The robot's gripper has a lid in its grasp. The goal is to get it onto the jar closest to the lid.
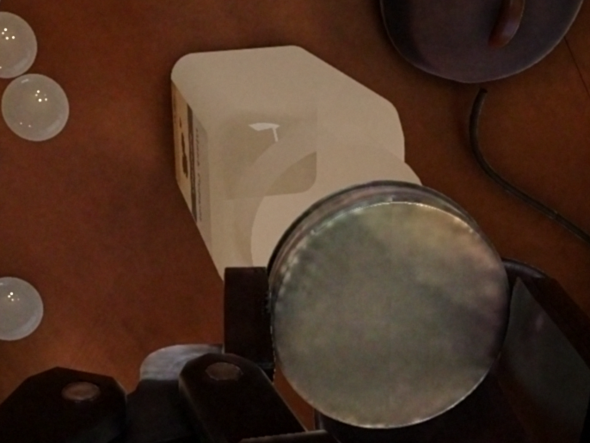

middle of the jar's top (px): (341, 236)
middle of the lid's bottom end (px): (378, 298)
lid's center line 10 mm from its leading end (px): (388, 316)
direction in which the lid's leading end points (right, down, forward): [-0.01, -0.32, 0.95]
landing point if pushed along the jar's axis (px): (345, 257)
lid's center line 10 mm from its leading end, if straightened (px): (397, 321)
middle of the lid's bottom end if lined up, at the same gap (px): (374, 275)

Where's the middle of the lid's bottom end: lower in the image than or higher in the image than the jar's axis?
lower

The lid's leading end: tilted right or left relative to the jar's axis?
right

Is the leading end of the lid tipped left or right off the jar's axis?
right

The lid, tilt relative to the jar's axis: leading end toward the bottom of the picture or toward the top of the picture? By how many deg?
down, 7 degrees

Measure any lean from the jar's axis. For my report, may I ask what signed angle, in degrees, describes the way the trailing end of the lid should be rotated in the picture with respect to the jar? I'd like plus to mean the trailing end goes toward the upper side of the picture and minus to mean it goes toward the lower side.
-7°

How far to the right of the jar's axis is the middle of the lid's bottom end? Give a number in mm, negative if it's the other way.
1.1

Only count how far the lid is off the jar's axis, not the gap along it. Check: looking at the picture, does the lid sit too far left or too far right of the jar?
Too far right
